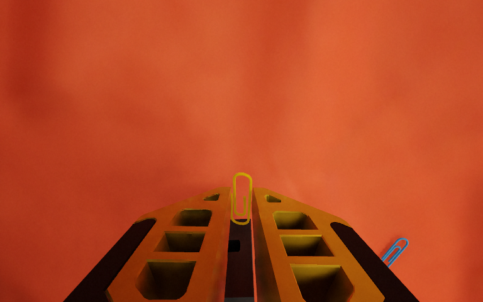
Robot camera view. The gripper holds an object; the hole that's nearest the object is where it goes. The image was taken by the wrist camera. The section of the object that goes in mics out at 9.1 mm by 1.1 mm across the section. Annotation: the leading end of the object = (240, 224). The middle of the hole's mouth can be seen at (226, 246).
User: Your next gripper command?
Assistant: Swing the object's tail end 3.2° left, pivoting on its leading end. Turn it 10.3° counterclockwise, as seen from its tail end. Move the object 8.1 mm left. Then guide it straight in.

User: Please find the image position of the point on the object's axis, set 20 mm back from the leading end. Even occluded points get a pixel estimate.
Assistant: (240, 197)

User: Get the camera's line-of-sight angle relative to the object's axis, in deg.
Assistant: 31.8

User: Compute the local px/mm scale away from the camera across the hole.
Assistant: 1.9

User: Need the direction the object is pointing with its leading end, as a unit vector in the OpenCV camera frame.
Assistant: [-0.01, 0.76, 0.65]

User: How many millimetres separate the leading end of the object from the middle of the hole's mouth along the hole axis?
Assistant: 15.7 mm

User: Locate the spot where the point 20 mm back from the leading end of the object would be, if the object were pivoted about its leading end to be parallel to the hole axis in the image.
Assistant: (237, 197)

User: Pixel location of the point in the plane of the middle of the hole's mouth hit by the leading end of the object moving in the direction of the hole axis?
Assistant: (241, 241)
